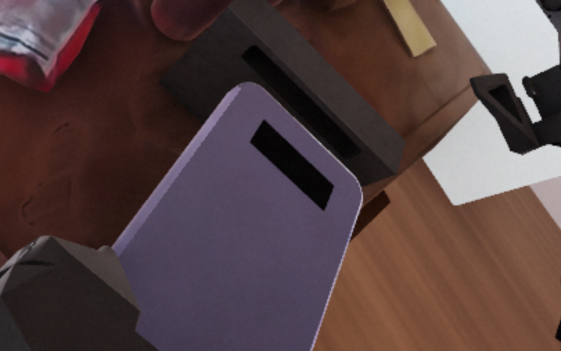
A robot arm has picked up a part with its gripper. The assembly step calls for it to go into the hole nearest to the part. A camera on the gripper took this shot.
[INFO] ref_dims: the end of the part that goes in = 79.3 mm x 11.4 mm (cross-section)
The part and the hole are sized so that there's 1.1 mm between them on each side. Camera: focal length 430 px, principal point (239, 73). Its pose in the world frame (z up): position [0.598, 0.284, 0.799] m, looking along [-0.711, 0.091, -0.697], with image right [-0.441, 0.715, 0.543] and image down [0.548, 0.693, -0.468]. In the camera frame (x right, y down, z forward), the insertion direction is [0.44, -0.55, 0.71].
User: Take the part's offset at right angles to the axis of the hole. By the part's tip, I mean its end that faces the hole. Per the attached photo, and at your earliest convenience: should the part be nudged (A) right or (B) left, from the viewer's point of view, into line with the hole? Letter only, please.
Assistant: B
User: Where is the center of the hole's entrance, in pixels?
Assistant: (301, 103)
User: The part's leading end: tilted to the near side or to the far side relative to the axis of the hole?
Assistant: near side
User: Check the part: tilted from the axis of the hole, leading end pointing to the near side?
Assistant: yes
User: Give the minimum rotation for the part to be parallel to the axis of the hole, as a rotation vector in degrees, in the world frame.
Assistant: [0, -4, -2]
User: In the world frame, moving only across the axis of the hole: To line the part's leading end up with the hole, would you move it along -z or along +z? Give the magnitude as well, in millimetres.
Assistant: -z, 11 mm
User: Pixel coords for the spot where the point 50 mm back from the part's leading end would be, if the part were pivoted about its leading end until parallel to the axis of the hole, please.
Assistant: (259, 219)
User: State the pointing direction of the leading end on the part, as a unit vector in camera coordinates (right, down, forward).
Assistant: [0.46, -0.60, 0.65]
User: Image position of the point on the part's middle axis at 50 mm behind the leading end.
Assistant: (256, 223)
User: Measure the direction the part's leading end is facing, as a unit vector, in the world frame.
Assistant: [-1.00, -0.03, 0.08]
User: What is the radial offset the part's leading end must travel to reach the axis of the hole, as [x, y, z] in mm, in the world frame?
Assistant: [0.0, -3.6, -11.4]
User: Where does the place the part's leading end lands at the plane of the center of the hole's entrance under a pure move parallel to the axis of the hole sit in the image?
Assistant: (321, 99)
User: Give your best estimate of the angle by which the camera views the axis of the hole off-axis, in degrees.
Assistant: 43°
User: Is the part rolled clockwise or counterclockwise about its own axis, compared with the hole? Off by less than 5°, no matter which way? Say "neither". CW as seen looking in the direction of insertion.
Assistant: neither
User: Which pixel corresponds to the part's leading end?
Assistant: (303, 134)
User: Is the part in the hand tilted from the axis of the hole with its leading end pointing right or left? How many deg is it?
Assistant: 0°
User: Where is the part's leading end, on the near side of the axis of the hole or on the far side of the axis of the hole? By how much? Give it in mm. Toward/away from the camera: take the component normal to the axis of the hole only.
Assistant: near side, 9 mm
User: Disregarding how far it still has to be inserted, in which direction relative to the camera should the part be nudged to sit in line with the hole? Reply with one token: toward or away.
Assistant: away
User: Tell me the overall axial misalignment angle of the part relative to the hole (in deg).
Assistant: 5°
